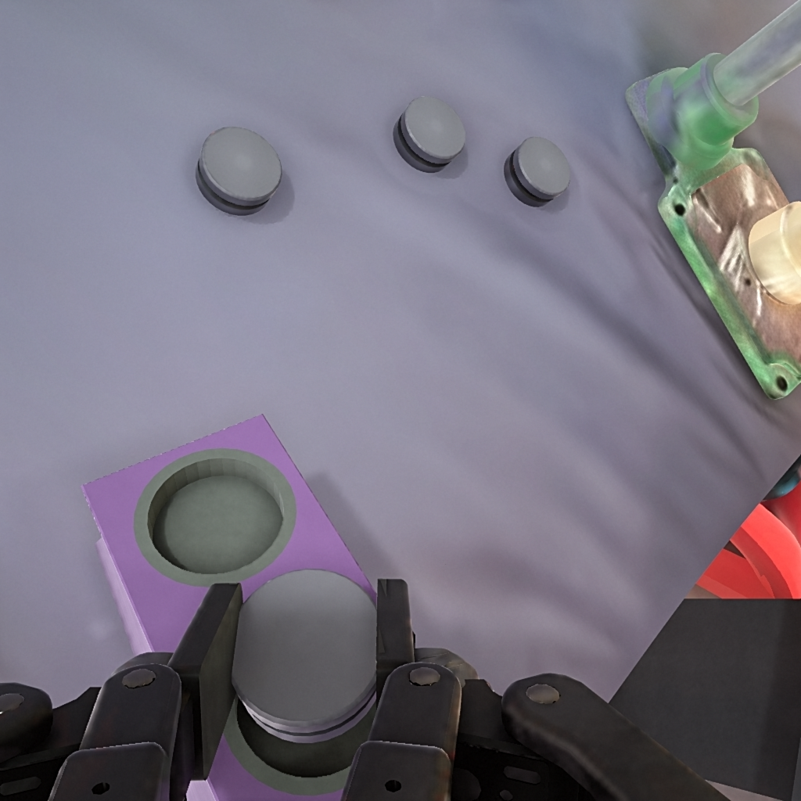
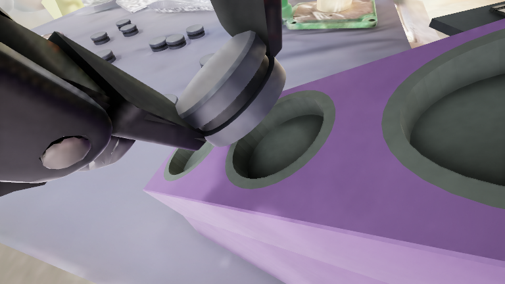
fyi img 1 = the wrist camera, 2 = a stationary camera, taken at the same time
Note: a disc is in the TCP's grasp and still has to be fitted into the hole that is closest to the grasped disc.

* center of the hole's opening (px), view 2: (273, 134)
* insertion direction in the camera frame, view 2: [0.59, 0.64, 0.49]
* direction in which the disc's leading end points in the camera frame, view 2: [0.66, 0.56, 0.50]
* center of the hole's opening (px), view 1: (313, 692)
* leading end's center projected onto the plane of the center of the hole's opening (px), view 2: (269, 134)
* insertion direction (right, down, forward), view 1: [-0.12, 0.63, 0.77]
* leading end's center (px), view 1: (312, 665)
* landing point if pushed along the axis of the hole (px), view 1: (310, 685)

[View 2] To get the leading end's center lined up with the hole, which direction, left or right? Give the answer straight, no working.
right

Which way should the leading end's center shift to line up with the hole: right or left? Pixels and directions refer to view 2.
right
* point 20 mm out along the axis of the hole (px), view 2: (238, 92)
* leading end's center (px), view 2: (246, 106)
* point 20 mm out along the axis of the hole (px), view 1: (315, 664)
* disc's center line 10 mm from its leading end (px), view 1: (308, 650)

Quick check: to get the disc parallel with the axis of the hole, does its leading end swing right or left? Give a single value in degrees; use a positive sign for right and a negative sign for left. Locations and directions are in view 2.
-5.7

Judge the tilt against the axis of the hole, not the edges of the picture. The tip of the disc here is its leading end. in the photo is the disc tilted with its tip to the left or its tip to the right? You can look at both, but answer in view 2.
right
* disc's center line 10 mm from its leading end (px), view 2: (224, 85)

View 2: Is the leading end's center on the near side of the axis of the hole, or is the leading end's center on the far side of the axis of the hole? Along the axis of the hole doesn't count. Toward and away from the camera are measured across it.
far side

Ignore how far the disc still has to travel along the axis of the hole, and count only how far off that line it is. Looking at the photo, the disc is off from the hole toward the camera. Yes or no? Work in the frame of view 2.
No
